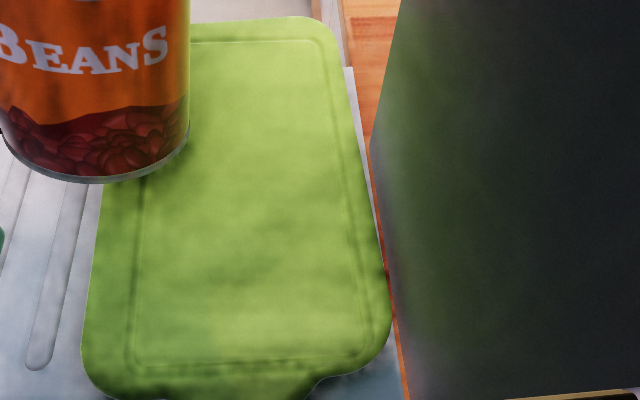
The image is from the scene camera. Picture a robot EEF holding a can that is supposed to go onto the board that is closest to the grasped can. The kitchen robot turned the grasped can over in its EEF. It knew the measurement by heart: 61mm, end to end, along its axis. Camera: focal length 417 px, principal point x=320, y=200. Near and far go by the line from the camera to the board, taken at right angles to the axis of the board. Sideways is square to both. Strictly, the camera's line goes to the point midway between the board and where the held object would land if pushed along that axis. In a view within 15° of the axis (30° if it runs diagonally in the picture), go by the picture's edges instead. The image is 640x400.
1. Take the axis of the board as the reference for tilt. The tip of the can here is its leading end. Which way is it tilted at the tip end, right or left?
left
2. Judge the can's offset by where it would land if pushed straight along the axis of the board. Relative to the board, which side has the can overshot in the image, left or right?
Left
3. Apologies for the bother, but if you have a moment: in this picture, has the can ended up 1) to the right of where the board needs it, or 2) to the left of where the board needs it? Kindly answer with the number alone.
2
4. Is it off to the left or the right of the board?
left
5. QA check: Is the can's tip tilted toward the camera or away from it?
The tip is tilted 3° toward the camera.
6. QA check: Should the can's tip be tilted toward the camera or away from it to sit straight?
The tip should be tilted 3° away from the camera.
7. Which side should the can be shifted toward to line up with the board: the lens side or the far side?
the lens side
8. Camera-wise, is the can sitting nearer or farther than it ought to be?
farther
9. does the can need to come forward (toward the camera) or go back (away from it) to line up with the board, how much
forward, 23.3 mm
